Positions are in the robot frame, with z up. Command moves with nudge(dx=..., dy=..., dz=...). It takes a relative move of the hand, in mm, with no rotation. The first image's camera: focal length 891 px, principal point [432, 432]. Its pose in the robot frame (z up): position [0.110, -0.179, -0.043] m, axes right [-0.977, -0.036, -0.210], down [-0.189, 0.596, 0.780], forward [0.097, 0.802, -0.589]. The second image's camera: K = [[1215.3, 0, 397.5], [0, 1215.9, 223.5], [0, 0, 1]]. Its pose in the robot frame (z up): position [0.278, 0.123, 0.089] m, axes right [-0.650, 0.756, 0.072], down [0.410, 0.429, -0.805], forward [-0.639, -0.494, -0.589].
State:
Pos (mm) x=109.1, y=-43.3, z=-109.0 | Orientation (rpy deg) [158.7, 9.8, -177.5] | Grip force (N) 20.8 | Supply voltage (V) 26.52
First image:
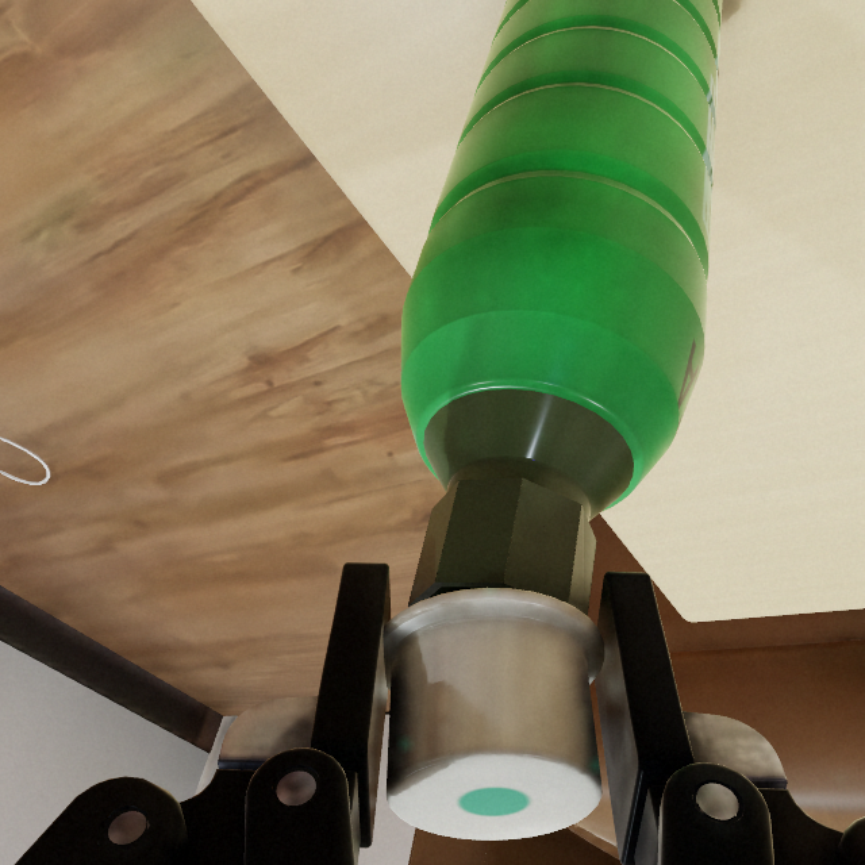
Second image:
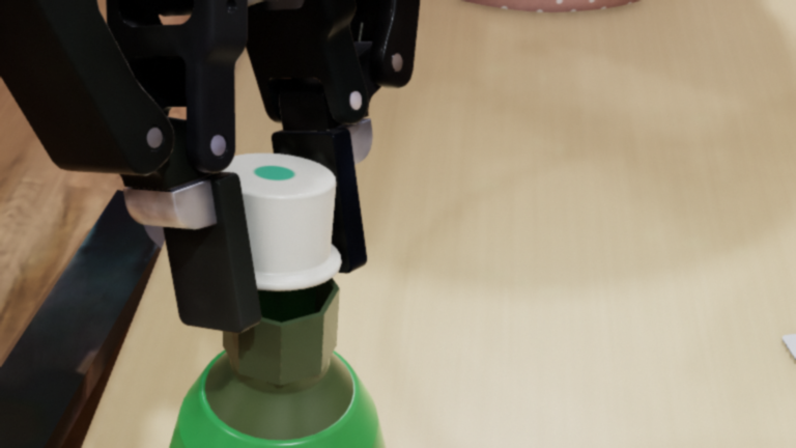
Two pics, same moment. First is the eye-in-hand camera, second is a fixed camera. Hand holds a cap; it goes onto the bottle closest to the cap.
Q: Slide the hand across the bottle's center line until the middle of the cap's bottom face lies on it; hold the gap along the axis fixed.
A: nudge(dx=-0.3, dy=4.1, dz=0.0)
